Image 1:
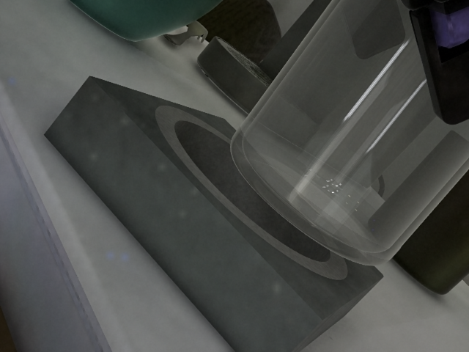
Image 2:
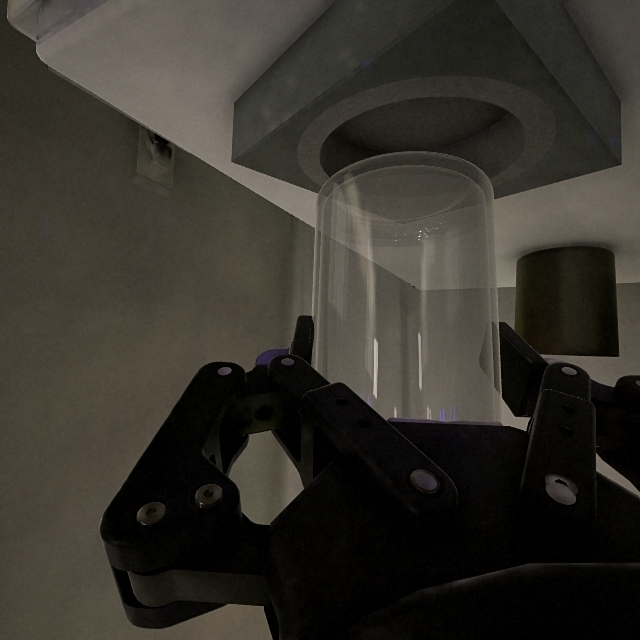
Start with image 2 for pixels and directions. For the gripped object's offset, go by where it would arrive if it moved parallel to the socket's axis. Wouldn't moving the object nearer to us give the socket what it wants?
Yes
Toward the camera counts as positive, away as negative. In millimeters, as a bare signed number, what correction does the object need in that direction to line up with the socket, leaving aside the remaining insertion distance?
18.3
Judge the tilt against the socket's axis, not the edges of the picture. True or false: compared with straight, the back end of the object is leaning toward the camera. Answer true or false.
true
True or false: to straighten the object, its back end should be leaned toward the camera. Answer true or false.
false
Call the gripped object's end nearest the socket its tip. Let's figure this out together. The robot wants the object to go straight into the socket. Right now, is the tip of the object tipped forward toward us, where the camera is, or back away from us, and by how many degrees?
Back away from us, 5 degrees.
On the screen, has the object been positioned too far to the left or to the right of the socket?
It has been positioned too far to the left.
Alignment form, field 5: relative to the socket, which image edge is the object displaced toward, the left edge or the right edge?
Left edge
